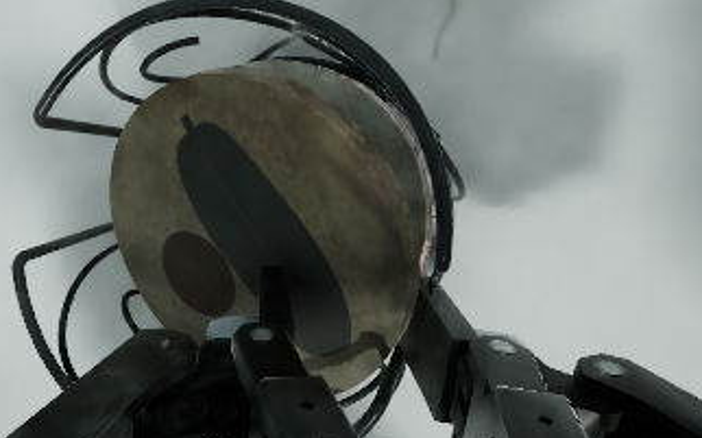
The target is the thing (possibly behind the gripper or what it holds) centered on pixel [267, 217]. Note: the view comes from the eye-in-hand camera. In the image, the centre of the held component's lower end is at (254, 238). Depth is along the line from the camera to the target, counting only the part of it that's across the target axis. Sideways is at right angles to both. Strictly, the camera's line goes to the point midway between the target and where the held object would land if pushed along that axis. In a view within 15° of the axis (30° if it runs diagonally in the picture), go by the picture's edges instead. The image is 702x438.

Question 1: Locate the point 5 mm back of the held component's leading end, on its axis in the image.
(245, 245)
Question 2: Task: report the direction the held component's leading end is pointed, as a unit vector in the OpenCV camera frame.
[0.56, -0.40, 0.72]
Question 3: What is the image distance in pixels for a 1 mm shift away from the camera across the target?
2.9
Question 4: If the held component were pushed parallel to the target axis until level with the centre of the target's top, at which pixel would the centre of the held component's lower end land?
(274, 228)
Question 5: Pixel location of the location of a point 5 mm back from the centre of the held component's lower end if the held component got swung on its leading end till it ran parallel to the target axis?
(249, 241)
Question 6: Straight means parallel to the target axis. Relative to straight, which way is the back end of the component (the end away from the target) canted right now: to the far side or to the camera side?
Far side
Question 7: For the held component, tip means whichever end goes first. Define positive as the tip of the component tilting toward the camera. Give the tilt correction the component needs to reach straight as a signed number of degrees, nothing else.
-21
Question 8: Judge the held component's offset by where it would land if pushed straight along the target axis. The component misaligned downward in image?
Yes
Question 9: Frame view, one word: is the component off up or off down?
down
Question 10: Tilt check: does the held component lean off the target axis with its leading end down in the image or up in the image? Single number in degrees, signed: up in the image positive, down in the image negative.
6
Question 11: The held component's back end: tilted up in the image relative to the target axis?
No
